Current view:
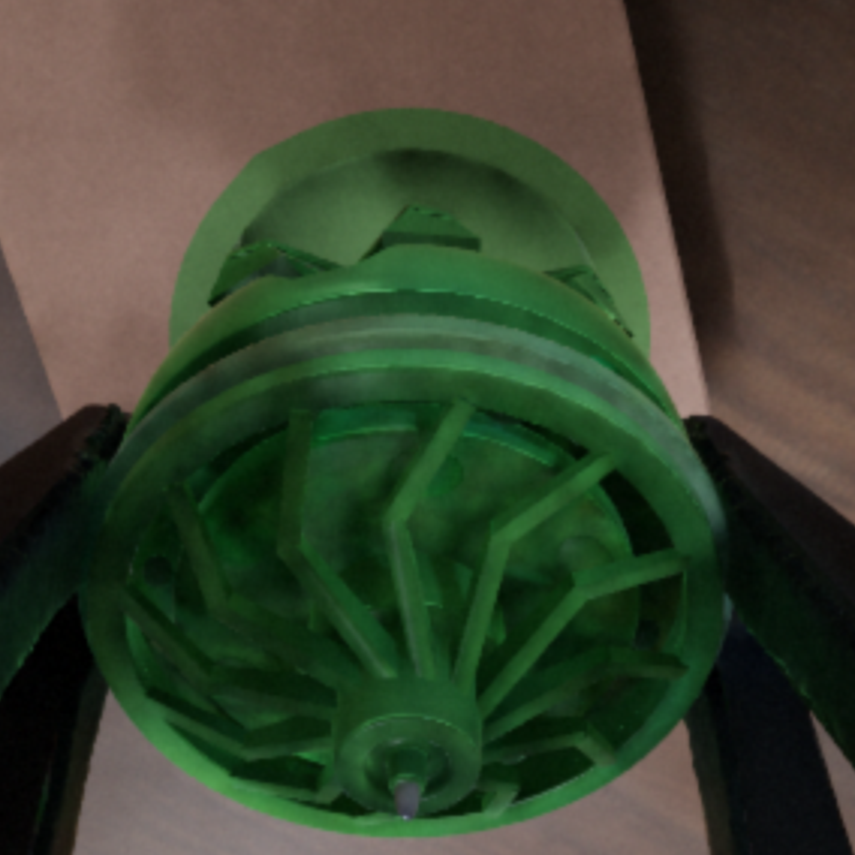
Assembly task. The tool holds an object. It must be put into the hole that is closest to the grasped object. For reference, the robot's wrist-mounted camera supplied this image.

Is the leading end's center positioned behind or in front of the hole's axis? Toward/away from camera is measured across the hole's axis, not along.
In front

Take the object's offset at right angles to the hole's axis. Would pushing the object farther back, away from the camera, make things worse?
No

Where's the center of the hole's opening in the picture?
(408, 344)

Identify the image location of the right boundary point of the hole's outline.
(610, 347)

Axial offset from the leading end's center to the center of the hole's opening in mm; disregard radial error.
33 mm

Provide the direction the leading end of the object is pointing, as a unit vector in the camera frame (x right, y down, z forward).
[0.00, -0.41, 0.91]

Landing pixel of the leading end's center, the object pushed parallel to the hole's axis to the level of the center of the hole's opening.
(405, 315)

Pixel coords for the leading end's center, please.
(404, 431)

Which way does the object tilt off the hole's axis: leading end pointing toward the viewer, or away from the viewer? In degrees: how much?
11.6° toward

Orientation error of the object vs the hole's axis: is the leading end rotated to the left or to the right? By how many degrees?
0.6° left
